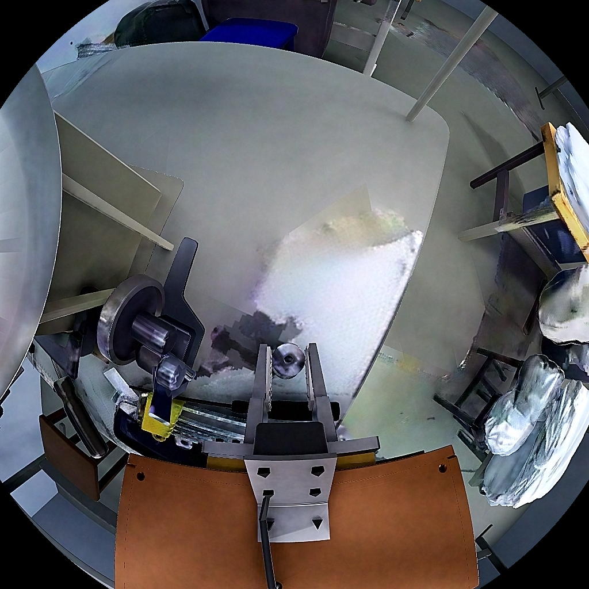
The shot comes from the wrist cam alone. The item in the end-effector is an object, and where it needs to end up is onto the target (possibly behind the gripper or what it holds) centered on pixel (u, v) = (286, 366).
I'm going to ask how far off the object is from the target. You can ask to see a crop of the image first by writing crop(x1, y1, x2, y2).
crop(240, 300, 340, 400)
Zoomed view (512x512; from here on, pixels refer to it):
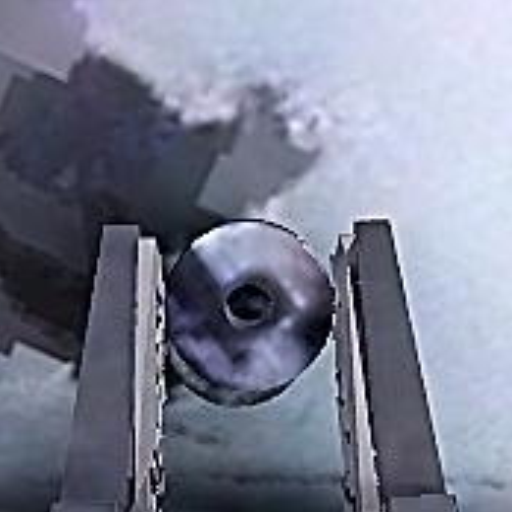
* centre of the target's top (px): [237, 343]
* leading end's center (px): [248, 299]
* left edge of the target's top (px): [166, 343]
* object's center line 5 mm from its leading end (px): [248, 304]
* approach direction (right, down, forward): [-0.03, -0.02, 1.00]
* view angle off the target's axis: 18.3°
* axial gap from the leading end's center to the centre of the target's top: 23.2 mm
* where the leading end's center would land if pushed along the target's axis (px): [247, 256]
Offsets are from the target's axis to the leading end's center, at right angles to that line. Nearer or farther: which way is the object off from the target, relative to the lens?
Nearer
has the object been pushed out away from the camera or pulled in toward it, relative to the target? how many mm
pulled in toward the camera, 14.0 mm
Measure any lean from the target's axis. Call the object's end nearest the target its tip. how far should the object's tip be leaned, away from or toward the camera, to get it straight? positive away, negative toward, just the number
-9.2°
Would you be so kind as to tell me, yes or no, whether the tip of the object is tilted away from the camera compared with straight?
Yes
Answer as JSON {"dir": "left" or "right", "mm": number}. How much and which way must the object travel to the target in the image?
{"dir": "left", "mm": 1.7}
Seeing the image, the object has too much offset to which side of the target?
The right
